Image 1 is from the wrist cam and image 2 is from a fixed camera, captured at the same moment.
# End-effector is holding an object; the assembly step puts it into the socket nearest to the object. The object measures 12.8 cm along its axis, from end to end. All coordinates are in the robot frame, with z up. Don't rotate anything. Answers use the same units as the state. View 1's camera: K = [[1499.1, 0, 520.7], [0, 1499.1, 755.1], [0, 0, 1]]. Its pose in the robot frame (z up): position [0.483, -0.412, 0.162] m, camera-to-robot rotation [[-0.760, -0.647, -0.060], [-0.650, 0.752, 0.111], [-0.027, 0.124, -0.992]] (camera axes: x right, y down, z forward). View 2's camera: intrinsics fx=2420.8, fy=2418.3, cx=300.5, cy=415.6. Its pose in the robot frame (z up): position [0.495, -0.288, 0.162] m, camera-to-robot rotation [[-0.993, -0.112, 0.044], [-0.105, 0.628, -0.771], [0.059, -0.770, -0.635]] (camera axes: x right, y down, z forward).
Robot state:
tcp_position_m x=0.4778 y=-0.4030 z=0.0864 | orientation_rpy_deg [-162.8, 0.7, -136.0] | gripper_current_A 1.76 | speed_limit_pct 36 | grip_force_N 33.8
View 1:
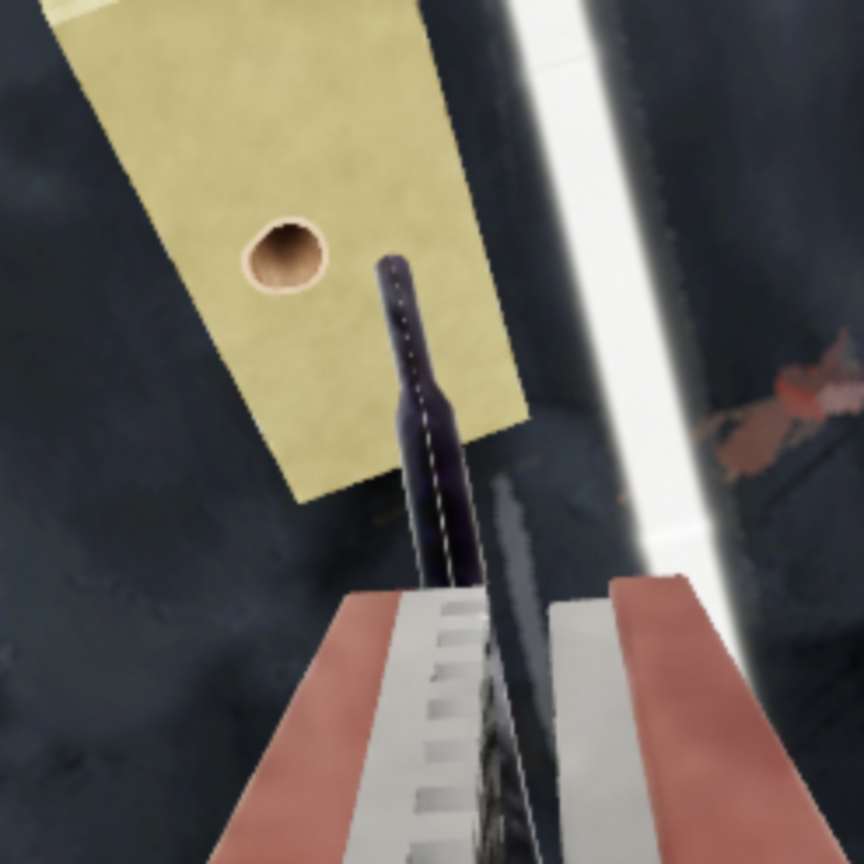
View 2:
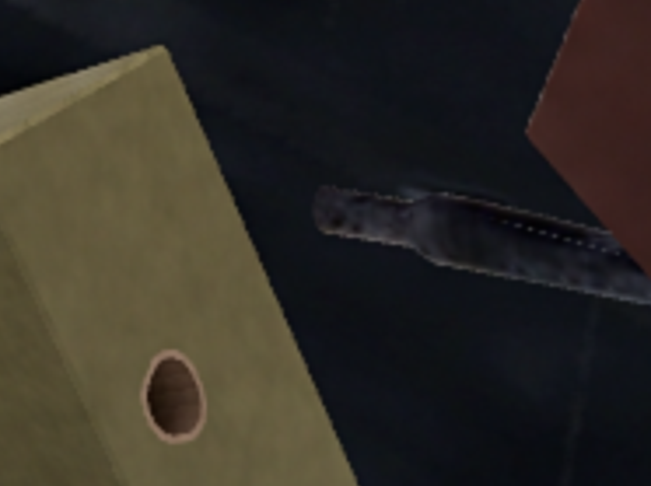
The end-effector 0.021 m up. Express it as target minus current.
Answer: x=0.0000 y=0.0000 z=0.0210

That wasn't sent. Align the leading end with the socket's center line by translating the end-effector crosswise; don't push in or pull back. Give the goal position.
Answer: x=0.4767 y=-0.3948 z=0.0795
